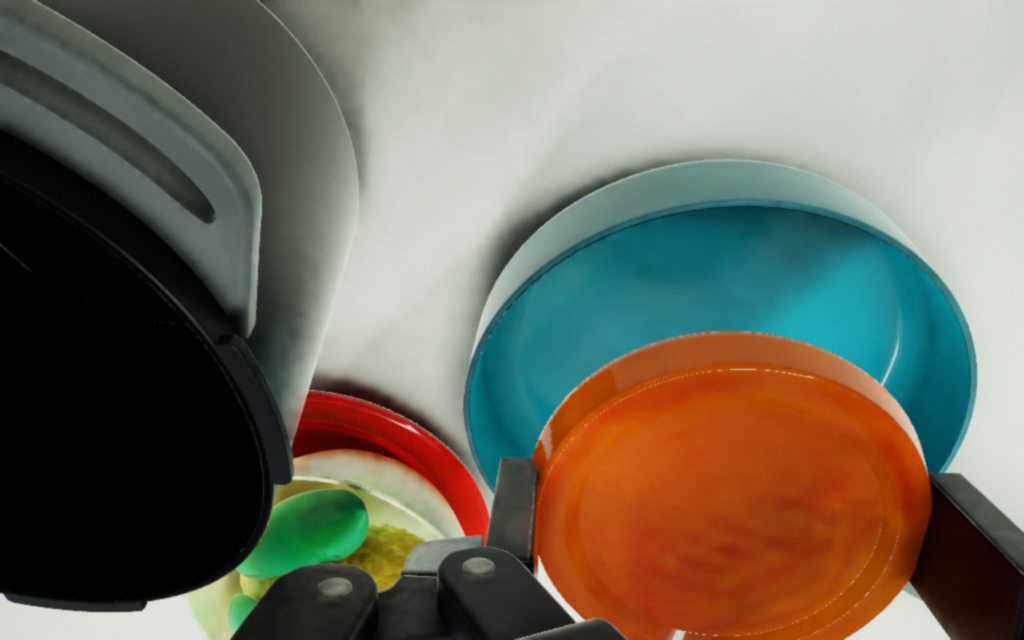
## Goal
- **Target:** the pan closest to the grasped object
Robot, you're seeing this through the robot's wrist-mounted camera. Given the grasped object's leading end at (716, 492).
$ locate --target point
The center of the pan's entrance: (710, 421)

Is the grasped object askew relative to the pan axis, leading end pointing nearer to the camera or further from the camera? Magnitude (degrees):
Further, 4.4°
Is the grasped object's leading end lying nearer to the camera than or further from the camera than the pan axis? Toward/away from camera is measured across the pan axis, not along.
Nearer
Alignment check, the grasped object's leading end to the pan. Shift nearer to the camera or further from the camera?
Further
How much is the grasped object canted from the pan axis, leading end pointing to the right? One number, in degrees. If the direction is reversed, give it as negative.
-2.2
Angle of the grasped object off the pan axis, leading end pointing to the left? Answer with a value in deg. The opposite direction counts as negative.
2.2
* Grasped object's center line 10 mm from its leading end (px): (725, 529)
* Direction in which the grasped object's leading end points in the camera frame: [0.05, -0.49, 0.87]
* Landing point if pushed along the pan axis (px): (696, 372)
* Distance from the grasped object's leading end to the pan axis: 14.7 mm
